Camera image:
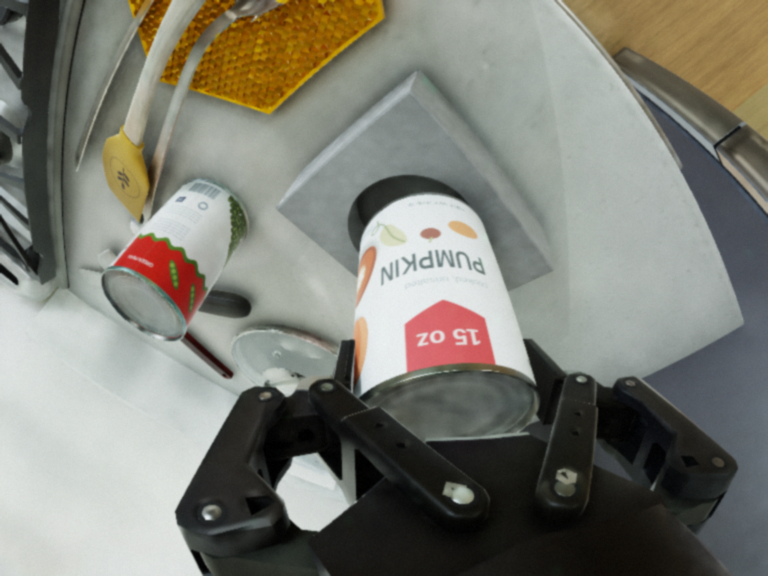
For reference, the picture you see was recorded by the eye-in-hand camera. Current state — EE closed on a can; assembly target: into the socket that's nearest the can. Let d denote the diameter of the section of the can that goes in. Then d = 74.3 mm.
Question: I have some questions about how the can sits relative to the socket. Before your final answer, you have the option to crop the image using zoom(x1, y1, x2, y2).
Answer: zoom(200, 80, 630, 510)
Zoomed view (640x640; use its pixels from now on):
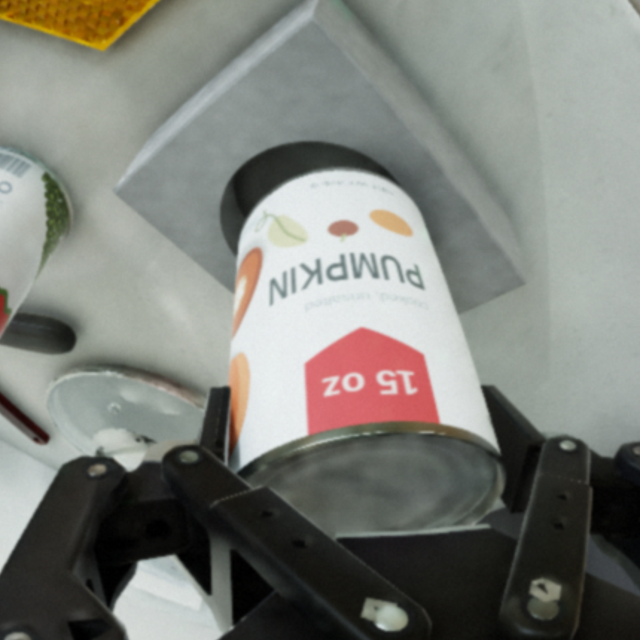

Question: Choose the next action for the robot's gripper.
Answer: Tilt the can's rear end 9.8° left and 4.1° away from the camera, pivoting on its leading end. Move the can 9 mm left. Then guide it straight in.

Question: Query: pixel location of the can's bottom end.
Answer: (332,248)

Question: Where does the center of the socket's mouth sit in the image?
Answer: (314,226)

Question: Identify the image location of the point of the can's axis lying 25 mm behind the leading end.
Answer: (338,290)

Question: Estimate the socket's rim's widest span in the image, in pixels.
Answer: 193

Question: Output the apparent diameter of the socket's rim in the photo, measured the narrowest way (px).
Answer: 154

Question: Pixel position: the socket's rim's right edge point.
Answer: (410,243)

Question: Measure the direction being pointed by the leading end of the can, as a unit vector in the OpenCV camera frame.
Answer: [-0.01, -0.68, 0.74]

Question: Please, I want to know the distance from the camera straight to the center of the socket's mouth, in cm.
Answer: 23.0 cm

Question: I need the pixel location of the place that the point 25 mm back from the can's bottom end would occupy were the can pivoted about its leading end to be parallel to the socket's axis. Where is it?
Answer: (326,292)

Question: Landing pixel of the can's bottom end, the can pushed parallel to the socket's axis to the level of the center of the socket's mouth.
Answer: (335,231)
